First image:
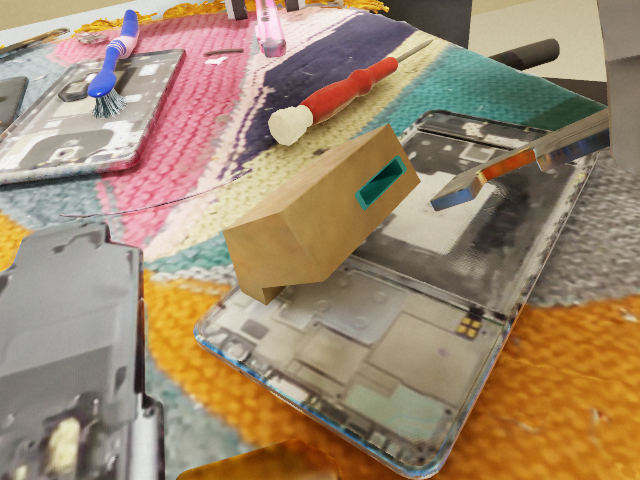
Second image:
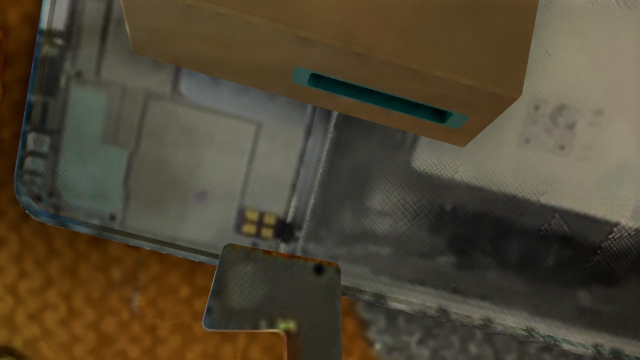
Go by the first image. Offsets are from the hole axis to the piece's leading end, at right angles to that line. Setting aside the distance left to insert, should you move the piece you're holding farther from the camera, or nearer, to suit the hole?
Farther
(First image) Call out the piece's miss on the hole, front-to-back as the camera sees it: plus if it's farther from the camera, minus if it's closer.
-5 mm
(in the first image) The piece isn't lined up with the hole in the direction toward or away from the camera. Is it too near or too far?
Too near
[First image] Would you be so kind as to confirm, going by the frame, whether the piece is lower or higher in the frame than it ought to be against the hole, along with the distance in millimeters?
Lower, 8 mm
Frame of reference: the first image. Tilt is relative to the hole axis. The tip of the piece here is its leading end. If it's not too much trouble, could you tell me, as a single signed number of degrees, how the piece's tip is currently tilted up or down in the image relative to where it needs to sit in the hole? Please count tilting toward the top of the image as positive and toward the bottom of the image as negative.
-7.4°
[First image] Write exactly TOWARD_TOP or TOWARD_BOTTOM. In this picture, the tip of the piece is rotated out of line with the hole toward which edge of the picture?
TOWARD_BOTTOM
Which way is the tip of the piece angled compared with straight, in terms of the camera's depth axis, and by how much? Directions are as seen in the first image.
Toward the camera, 10.1°
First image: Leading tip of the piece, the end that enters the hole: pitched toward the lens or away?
Toward the lens
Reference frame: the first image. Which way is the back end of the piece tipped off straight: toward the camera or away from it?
The back end is tipped away from the camera.
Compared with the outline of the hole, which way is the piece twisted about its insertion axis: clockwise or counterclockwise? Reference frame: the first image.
It's twisted clockwise.
